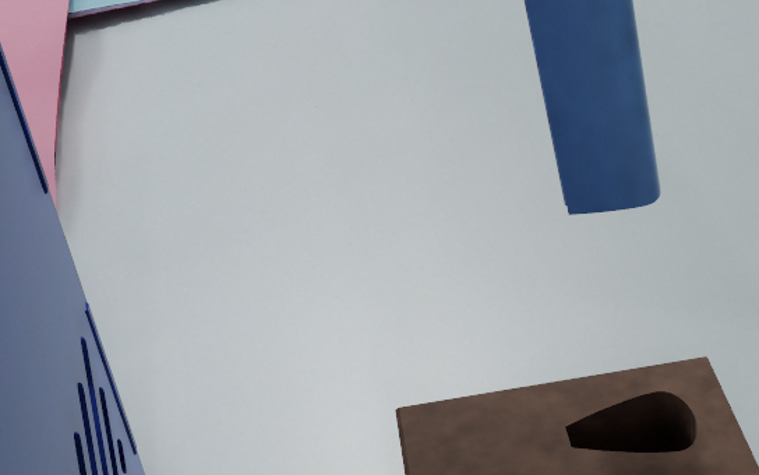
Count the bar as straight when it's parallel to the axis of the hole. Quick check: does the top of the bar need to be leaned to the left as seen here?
No.

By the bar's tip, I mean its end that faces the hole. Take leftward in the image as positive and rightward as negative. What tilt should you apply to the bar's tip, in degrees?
6°

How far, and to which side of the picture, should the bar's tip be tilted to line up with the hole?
6° to the left

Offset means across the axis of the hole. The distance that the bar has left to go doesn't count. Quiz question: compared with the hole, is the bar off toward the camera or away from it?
Away from it

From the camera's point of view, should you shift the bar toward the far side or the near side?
The near side

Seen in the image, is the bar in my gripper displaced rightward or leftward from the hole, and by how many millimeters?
Leftward, 1.4 mm

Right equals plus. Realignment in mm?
1.4 mm

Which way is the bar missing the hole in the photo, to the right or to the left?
It's missing it to the left.
